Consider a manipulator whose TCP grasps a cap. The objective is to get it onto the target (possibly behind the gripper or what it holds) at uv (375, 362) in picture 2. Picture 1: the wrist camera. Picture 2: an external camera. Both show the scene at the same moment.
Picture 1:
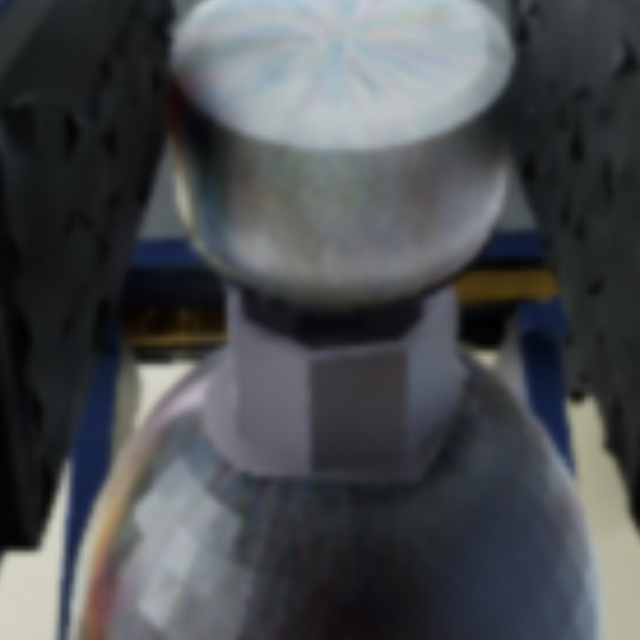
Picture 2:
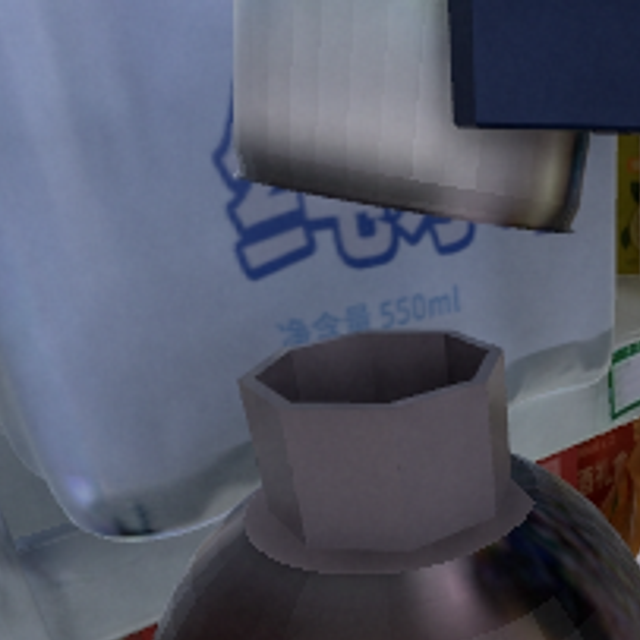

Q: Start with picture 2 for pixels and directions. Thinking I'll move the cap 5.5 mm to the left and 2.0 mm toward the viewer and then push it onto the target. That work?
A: Not yet. Swing the cap's back end 12° to the left and 4° toward the viewer, pivoting on its bottom. Then make that move, and slide it straight on.

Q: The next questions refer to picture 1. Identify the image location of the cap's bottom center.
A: (341, 193)

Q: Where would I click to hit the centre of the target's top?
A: (338, 284)

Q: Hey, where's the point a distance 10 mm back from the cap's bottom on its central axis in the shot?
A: (341, 112)

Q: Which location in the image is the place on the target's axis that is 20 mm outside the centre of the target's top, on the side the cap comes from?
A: (339, 120)

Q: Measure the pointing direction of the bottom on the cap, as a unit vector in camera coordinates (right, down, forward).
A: [-0.02, 0.81, 0.58]

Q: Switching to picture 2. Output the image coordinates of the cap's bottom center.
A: (412, 204)

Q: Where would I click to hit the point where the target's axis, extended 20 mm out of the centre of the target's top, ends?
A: (344, 146)

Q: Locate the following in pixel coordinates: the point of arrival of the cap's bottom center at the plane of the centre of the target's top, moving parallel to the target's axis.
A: (428, 352)

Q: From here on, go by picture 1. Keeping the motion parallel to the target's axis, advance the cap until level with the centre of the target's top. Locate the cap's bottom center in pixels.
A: (340, 315)
